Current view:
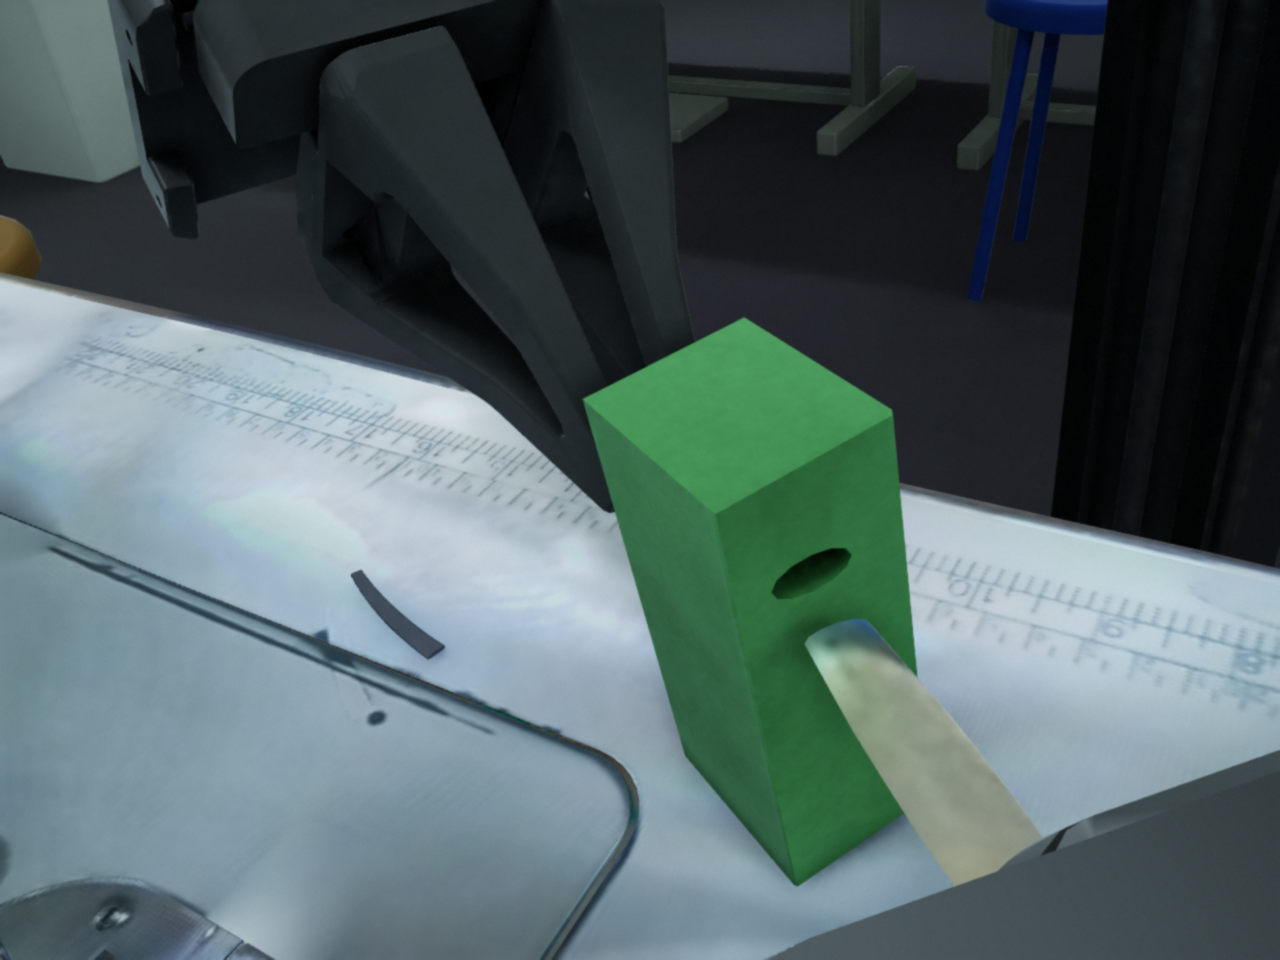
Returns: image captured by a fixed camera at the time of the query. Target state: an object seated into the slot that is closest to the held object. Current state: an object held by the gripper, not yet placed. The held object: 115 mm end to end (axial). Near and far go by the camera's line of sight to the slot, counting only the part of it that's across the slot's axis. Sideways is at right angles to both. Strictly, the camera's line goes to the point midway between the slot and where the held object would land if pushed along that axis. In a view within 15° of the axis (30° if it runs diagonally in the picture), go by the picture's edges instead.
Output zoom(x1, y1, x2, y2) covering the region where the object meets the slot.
zoom(640, 500, 1040, 900)
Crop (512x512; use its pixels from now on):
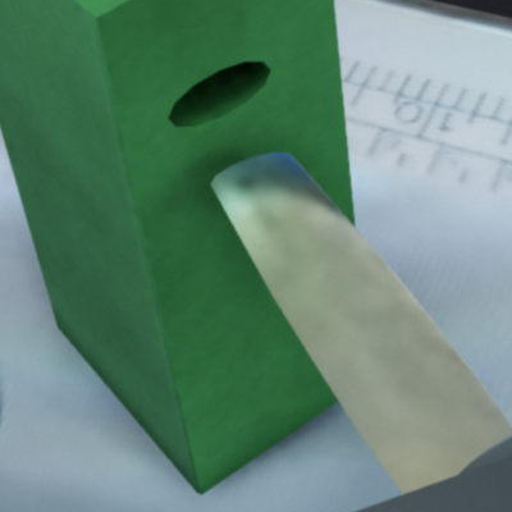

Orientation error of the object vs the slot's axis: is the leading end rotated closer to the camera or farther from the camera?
farther

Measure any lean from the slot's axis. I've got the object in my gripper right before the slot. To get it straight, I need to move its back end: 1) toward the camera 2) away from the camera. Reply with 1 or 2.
2

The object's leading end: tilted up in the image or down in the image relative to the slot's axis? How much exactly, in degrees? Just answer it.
10 deg up

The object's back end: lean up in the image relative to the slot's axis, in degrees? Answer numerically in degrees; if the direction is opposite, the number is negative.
-10

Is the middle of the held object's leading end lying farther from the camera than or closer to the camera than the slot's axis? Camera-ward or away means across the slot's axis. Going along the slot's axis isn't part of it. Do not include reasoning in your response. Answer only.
farther

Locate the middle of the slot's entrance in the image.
[220, 94]

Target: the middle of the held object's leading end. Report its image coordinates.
[252, 170]

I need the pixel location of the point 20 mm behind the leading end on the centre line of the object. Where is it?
[342, 297]

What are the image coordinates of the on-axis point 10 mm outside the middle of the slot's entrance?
[278, 143]

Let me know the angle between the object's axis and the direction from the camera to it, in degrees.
49

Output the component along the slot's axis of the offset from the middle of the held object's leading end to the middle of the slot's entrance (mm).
5.3

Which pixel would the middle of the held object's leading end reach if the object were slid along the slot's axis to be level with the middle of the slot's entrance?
[222, 144]

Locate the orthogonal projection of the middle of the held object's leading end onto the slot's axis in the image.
[250, 119]

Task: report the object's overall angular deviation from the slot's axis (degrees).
12
